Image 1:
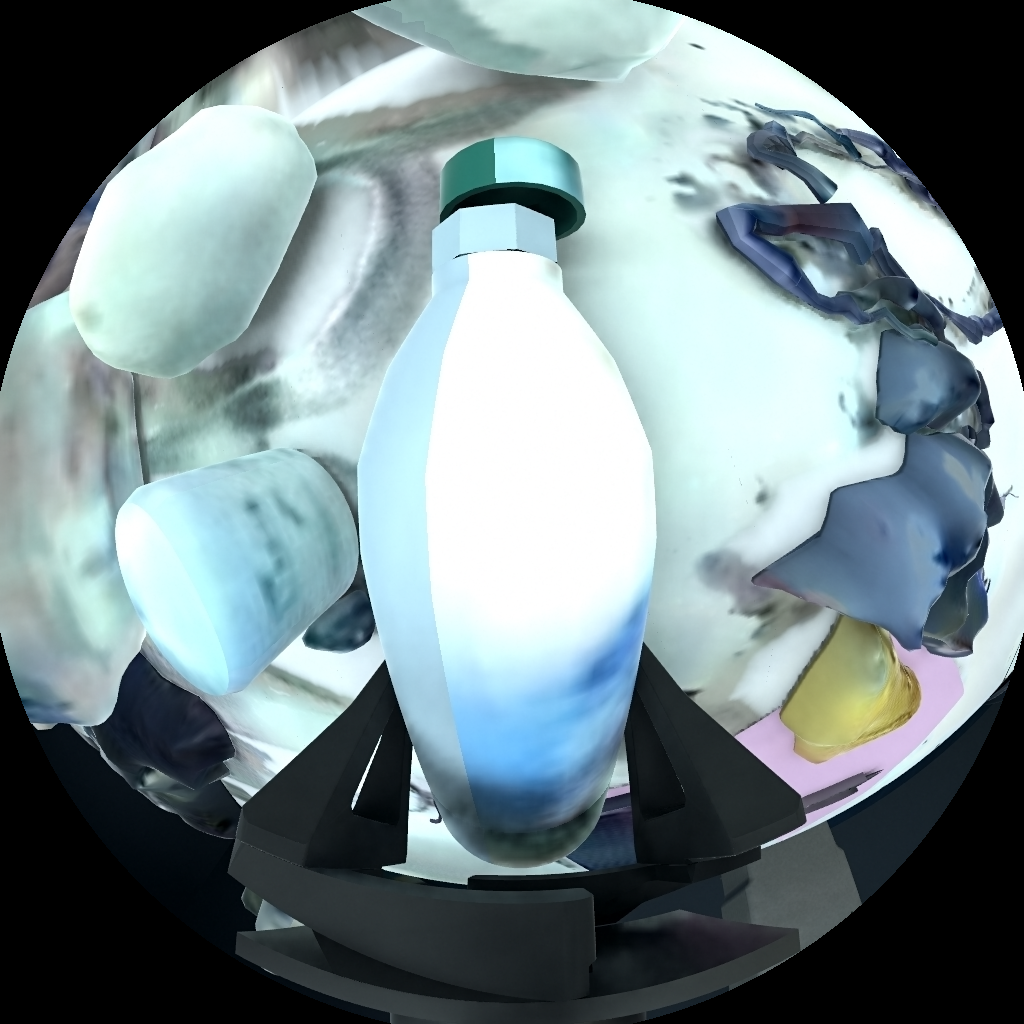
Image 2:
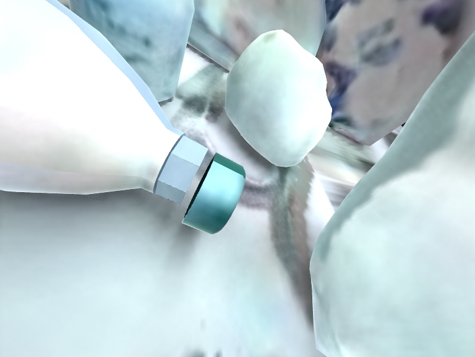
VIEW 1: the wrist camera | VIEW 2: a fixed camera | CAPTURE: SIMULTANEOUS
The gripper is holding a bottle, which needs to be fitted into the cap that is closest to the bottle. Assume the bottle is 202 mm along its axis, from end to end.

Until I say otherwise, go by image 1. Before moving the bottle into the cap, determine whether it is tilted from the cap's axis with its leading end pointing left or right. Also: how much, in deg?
0°

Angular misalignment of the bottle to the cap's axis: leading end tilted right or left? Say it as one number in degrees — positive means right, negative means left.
0
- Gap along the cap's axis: 3.8 mm
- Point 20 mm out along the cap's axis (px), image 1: (516, 293)

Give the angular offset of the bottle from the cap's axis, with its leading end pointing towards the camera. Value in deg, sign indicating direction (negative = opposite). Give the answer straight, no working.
0

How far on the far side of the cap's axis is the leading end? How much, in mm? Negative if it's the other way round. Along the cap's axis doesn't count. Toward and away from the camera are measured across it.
-0.3
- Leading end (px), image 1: (495, 232)
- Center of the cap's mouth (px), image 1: (513, 219)
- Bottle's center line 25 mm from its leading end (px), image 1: (498, 329)
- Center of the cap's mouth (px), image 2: (199, 186)
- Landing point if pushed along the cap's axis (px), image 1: (494, 220)
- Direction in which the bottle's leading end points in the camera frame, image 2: [0.87, 0.44, 0.22]
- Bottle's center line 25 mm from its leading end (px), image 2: (140, 148)
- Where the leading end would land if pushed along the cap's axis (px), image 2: (202, 178)
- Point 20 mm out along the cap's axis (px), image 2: (155, 166)
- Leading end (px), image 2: (195, 175)

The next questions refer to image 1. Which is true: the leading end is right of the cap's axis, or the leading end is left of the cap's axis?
Left

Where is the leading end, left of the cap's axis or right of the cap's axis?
Left
